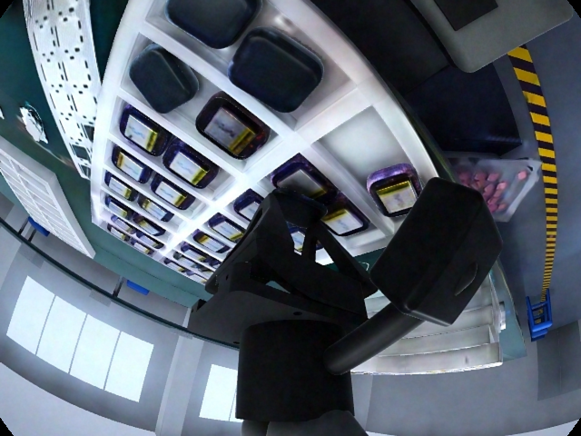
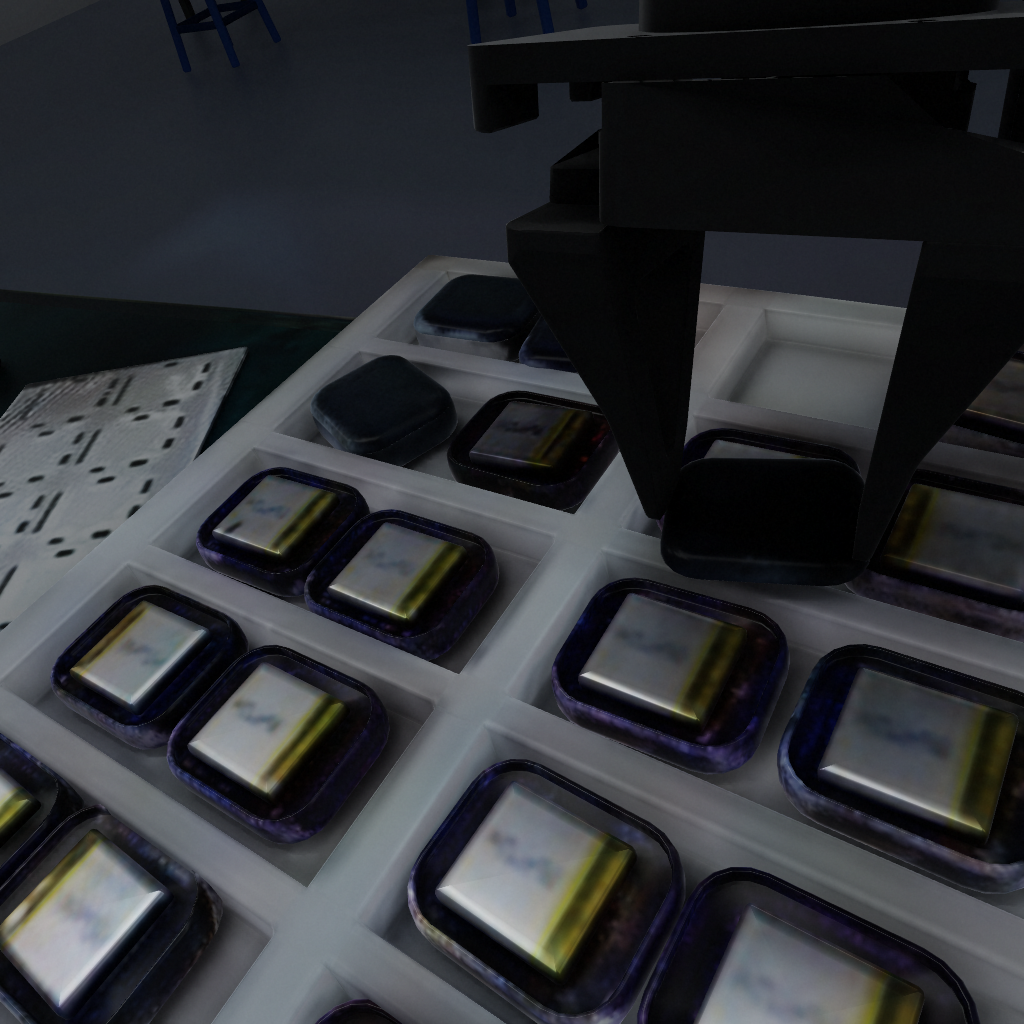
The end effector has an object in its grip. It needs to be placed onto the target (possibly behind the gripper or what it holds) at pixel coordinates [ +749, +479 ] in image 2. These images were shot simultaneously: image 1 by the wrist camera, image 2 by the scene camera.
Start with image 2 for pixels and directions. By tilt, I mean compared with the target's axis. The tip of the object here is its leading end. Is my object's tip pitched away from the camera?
Yes.
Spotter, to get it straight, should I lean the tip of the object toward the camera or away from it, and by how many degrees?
Toward the camera, 2°
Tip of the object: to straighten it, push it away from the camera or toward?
Toward
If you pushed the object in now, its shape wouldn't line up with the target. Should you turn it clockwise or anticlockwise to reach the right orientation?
Turn it clockwise.
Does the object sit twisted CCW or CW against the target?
It sits twisted 18° CCW.
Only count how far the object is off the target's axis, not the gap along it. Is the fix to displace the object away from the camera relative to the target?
Yes
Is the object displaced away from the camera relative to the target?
No
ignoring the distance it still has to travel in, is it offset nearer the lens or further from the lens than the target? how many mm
nearer the lens, 18.9 mm
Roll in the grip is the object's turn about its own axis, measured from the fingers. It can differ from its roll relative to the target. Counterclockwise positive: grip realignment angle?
-11°
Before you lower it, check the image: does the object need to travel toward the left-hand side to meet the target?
Yes
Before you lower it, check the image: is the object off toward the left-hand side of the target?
No
